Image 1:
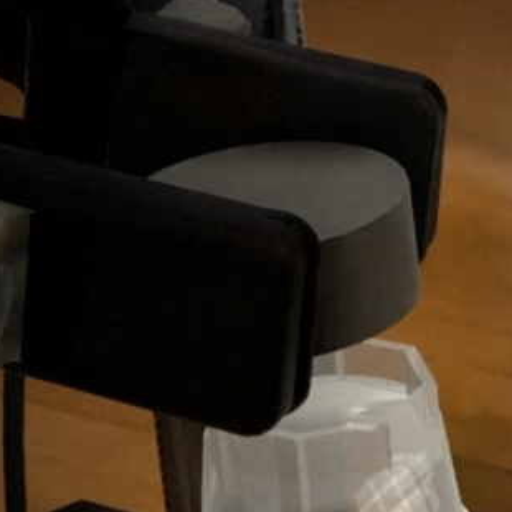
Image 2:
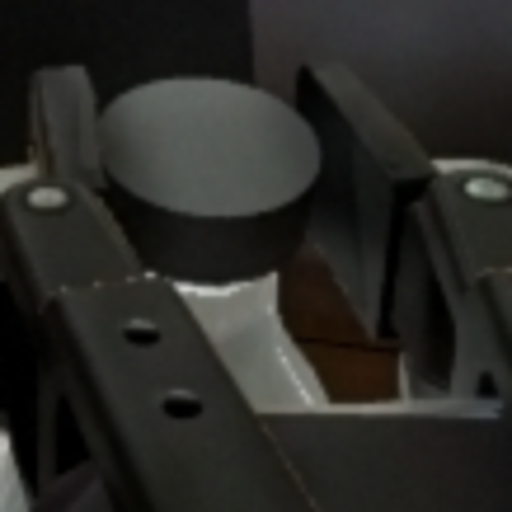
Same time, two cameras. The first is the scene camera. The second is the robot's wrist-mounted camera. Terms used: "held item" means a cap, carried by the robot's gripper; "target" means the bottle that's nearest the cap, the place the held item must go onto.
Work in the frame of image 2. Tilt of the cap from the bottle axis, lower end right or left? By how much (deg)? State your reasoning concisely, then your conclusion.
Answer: Lower end at (198, 209)
10 mm back along its center line: (204, 153)
If it were straight, that would be at (204, 151)
The difference has a component of 0.7 px right
At about 7.59 px/mm, that's 0.7 / 7.59 = 0.1 mm
Its upper end leans asin(0.1 / 10) = 1° that way, so its lower end points left
So: 1° left
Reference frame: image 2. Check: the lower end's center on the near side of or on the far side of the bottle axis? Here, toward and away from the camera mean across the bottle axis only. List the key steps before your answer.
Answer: Image 2: lower end at (198, 209), bottle at (193, 238)
Image 1: lower end at (278, 301), bottle at (319, 383)
Let g be the gap along the axis, d the offset away from image 2's camera, and s the offset to the right in image 2
s ≈ 0.2 mm
In image 2 it looks 4.1 mm out along the axis: 0.76 g + 0.65 d = 4.1
In image 1 it looks 8.9 mm out along the axis: 0.89 g - 0.28 d - 0.35 s = 8.9
Solving: g = 8.8 mm, d = -4.0 mm
So: Near side
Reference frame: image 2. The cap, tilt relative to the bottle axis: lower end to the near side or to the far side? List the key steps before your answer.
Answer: Lower end at (198, 209)
10 mm back along its center line: (204, 153)
If it were straight, that would be at (204, 151)
The difference has a component of 1.6 px to the near side
At about 4.4 px/mm, that's 1.6 / 4.4 = 0.4 mm
Its upper end leans asin(0.4 / 10) = 2° that way, so its lower end points to the far side
So: Far side
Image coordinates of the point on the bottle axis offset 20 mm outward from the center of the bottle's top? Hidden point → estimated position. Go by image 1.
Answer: (302, 208)
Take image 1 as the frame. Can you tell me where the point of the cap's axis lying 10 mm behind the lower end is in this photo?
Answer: (266, 213)
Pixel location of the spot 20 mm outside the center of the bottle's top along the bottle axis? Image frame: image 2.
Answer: (204, 126)
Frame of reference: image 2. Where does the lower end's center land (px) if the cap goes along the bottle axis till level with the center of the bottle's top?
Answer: (193, 257)
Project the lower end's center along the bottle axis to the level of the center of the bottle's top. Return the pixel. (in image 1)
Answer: (286, 377)
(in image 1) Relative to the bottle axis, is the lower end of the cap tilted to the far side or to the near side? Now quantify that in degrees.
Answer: 1° to the near side
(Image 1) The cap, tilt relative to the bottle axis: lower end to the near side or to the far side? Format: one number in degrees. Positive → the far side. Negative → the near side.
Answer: -1
